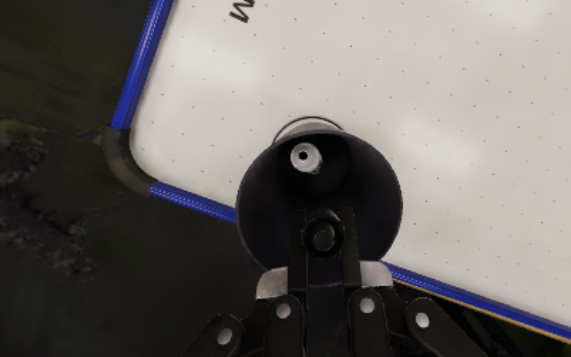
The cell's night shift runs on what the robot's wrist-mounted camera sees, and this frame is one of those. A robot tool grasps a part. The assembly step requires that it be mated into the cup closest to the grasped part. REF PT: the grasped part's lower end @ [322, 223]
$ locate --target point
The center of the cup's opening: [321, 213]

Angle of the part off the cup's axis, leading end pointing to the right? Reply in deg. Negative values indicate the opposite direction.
1

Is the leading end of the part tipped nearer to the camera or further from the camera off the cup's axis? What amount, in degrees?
Further, 13°

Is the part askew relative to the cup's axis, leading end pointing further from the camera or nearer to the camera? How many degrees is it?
Further, 13°

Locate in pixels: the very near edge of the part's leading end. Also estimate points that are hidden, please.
[320, 207]

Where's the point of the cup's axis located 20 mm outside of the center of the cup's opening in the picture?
[323, 231]

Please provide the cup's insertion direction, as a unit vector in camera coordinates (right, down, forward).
[-0.10, -0.19, 0.98]

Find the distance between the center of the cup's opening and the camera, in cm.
15.9 cm

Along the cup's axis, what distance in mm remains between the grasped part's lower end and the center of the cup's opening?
10.7 mm

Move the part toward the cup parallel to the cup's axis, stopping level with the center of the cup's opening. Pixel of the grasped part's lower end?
[321, 214]
